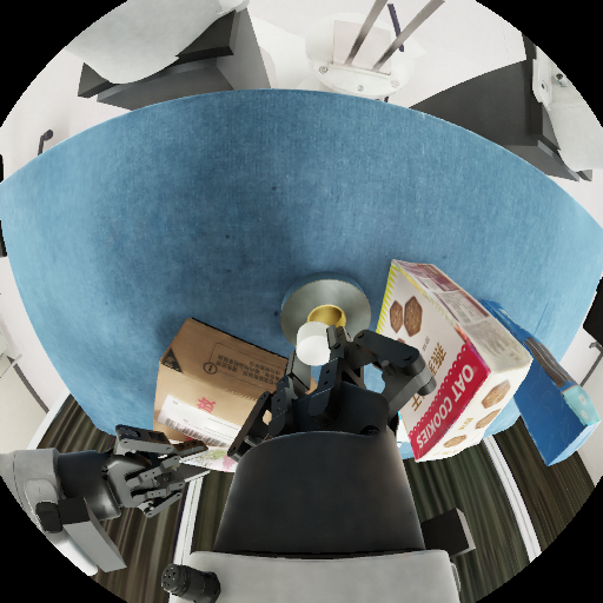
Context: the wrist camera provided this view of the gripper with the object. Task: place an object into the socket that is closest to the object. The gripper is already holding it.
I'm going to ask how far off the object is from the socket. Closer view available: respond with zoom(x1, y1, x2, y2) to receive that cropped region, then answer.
zoom(250, 260, 370, 380)
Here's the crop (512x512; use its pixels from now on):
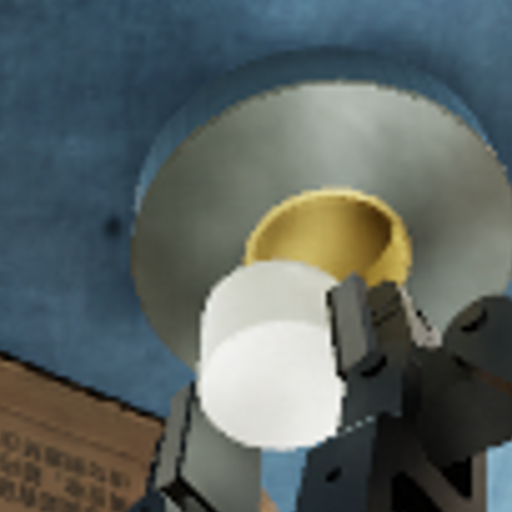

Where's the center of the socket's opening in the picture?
(328, 261)

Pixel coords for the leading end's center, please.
(276, 317)

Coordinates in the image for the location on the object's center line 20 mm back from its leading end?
(283, 379)

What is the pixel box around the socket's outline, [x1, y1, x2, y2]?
[251, 195, 404, 323]

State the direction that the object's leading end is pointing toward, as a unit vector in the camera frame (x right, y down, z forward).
[-0.02, -0.49, 0.87]

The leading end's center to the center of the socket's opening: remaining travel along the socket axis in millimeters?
13.9 mm

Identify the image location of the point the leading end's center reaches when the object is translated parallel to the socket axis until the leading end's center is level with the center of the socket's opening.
(272, 280)

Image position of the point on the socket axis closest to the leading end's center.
(335, 298)

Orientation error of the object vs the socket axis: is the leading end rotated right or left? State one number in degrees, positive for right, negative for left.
0

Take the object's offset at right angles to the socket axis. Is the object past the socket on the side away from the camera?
Yes

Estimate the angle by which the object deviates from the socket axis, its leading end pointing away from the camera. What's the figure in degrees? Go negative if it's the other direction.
-1
